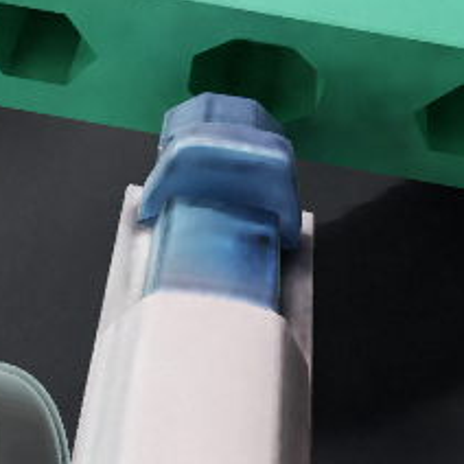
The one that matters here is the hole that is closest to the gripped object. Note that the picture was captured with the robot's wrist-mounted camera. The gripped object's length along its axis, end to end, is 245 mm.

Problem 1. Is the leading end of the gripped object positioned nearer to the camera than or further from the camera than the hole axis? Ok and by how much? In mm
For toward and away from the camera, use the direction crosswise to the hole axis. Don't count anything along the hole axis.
6.4 mm further
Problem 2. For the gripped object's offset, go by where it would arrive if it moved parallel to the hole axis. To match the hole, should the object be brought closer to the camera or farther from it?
Closer
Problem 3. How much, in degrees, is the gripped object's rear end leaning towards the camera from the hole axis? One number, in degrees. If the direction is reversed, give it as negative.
7
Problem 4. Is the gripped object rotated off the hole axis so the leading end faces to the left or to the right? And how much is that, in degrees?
2° left
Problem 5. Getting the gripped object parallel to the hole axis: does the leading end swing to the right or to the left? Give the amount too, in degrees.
2° right
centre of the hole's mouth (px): (254, 85)
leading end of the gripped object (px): (222, 134)
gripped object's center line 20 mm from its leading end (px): (209, 256)
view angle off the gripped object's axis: 49°
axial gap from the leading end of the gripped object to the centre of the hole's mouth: 4.7 mm
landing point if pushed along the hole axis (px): (226, 108)
